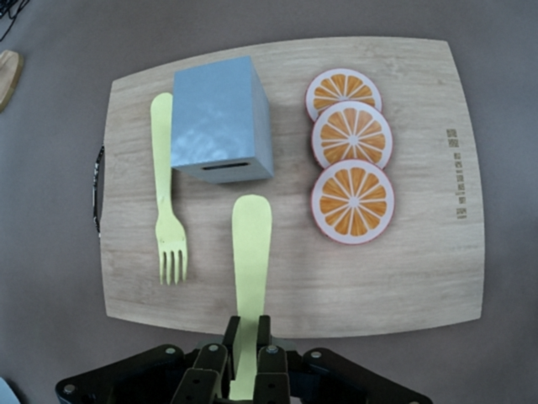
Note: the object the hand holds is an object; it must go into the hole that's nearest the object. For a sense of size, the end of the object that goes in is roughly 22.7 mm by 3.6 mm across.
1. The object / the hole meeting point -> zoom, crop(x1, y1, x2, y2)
crop(150, 90, 380, 320)
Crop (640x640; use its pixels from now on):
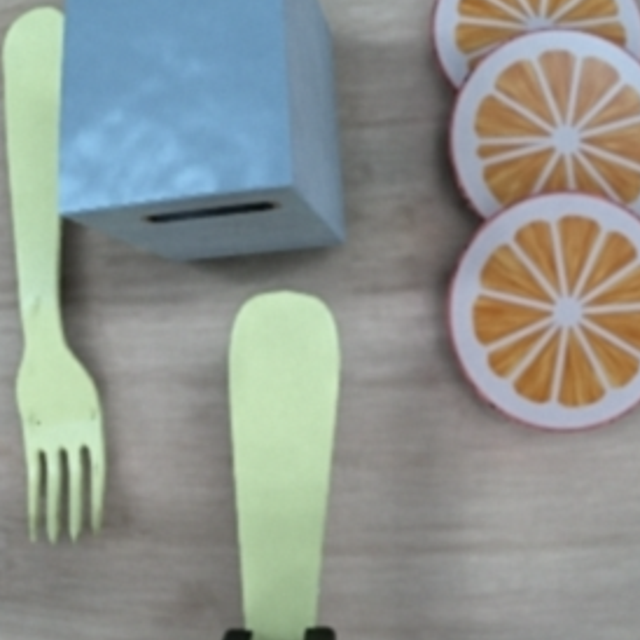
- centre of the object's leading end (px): (284, 290)
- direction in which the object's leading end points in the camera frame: [-0.01, -1.00, 0.09]
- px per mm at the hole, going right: 5.0
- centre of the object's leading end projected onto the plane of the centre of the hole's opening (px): (279, 216)
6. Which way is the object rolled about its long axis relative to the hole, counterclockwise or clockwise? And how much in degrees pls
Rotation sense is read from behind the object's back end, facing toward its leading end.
clockwise, 9°
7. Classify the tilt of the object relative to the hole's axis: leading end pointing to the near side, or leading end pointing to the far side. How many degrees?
near side, 1°
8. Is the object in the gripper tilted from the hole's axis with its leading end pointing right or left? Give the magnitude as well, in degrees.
right, 3°
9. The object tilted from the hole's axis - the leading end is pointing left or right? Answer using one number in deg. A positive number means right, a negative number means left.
3
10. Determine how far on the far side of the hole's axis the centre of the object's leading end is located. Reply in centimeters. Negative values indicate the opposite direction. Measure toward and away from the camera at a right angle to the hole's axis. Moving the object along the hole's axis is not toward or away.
0.7
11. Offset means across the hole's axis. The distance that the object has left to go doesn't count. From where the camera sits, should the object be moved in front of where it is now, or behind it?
in front
